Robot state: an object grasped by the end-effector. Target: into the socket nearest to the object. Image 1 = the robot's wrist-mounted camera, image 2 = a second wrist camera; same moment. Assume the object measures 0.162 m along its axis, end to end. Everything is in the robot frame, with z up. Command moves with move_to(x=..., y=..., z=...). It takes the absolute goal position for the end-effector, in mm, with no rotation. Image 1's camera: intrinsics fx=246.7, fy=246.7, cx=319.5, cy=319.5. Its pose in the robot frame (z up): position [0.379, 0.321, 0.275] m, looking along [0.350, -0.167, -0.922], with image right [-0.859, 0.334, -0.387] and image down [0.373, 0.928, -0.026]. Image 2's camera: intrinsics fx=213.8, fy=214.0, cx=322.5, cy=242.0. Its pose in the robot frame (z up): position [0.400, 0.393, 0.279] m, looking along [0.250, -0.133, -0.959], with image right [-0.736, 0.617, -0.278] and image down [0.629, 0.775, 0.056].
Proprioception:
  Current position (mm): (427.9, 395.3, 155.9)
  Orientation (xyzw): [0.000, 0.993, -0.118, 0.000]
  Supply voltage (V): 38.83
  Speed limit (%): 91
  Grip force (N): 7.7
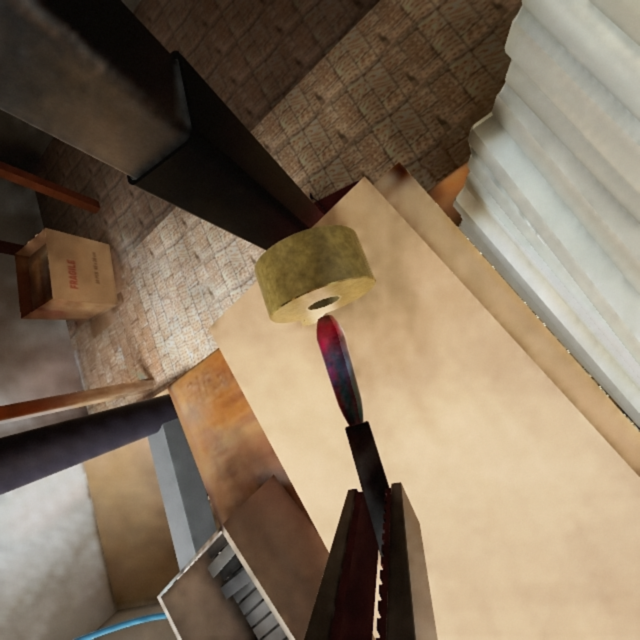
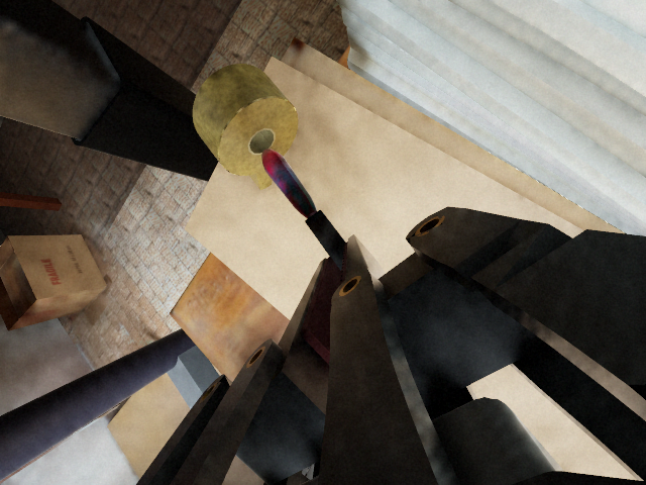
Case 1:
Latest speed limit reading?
91%
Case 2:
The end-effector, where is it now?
(427.9, 395.3, 155.9)
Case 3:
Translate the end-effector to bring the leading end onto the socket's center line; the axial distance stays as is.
move_to(x=425.0, y=395.3, z=157.3)
